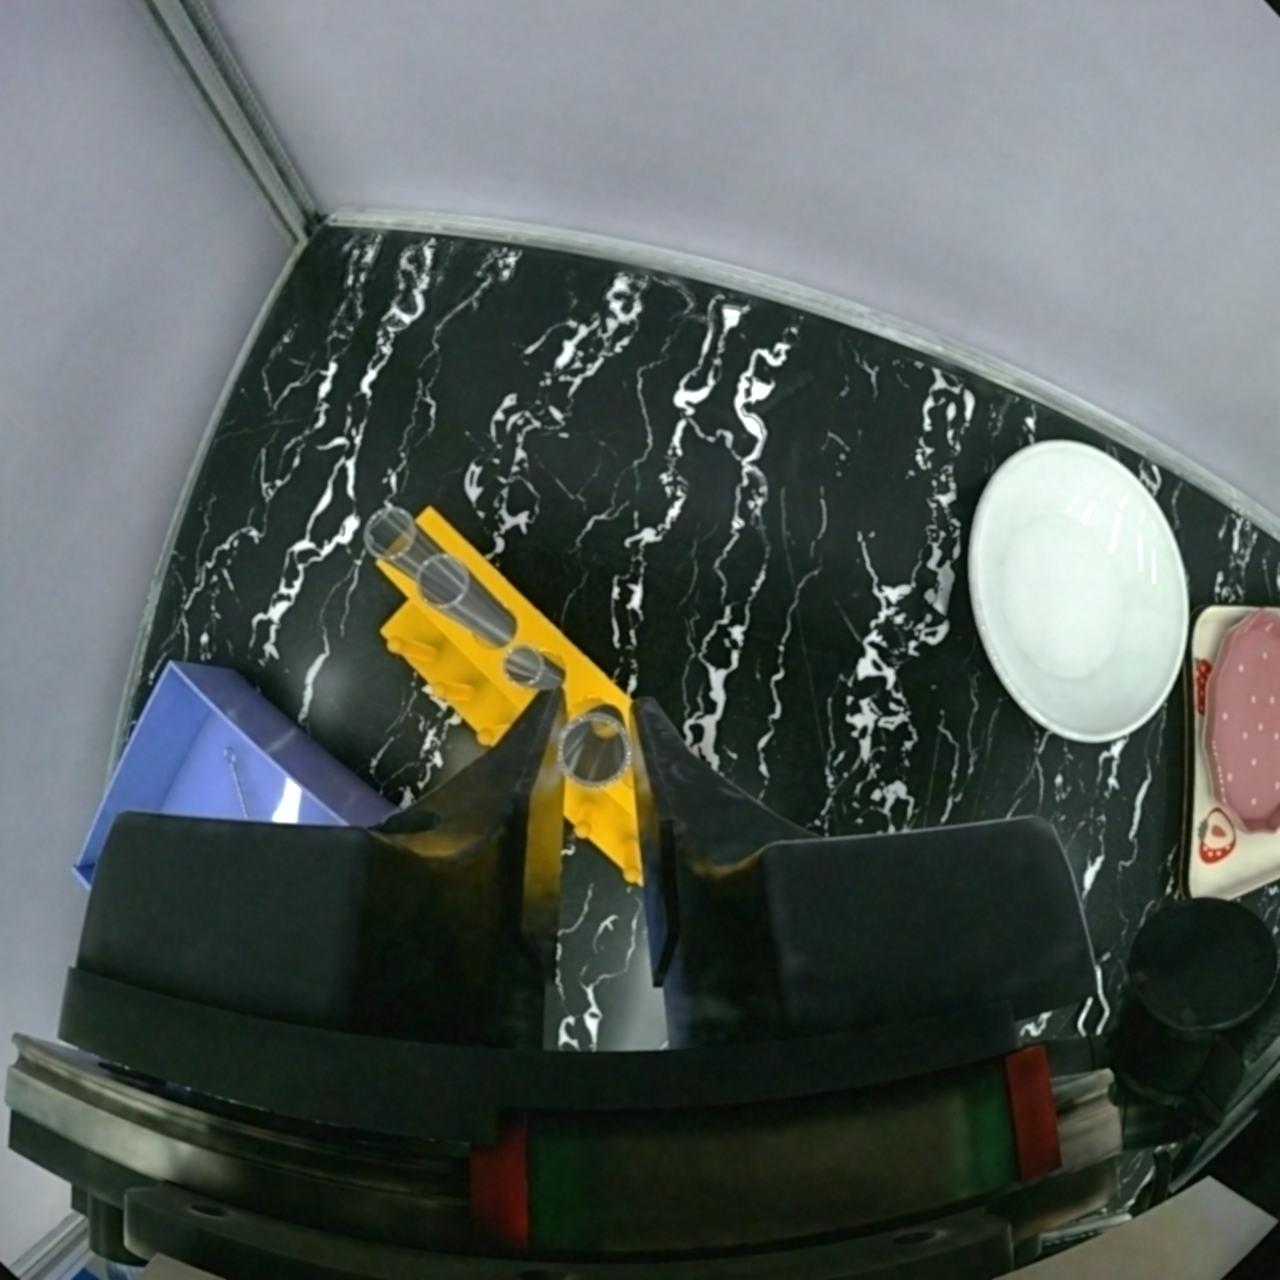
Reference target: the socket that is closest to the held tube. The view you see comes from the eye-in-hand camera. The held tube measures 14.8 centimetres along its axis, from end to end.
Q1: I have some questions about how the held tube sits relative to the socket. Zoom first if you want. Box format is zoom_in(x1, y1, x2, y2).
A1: zoom_in(550, 650, 690, 790)
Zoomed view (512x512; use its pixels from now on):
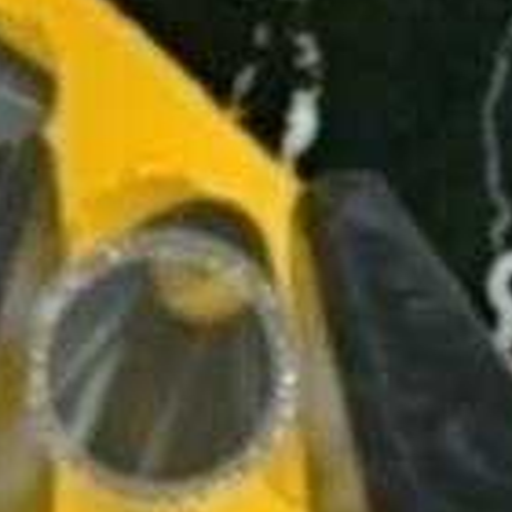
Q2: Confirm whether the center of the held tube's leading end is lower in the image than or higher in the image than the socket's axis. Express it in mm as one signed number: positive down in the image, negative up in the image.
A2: -1
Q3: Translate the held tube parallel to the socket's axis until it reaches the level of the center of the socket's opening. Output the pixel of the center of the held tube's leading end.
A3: (209, 254)
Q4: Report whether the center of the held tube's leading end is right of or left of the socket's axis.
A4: Right
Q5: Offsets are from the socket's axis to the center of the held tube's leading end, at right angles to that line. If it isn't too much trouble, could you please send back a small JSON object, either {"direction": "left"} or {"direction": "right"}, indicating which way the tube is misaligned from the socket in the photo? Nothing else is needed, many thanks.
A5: {"direction": "right"}
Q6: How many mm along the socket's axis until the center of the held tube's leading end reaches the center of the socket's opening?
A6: Hard to tell from nearly end-on: probably 6 to 37 mm. A look from the side would settle it.
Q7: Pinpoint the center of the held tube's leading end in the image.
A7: (206, 258)
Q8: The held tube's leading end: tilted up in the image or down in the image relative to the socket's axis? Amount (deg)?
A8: Up, 1.1°
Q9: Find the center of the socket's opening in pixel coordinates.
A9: (155, 258)
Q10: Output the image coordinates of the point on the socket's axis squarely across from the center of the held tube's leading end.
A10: (148, 263)
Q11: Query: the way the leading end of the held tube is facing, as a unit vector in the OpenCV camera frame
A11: [-0.03, 0.08, 1.00]
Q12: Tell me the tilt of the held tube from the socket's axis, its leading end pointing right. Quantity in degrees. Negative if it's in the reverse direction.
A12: 0.1
